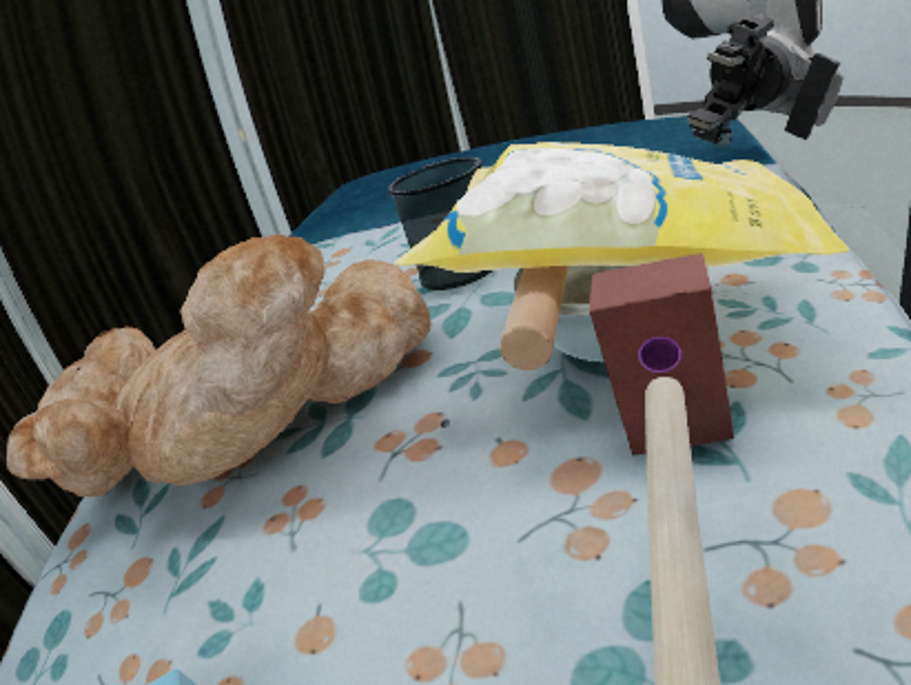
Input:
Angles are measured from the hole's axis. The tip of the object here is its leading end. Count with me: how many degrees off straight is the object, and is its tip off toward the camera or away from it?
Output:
8 degrees, away from the camera.
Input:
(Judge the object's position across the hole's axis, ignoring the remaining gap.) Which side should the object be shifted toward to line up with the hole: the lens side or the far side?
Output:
the far side
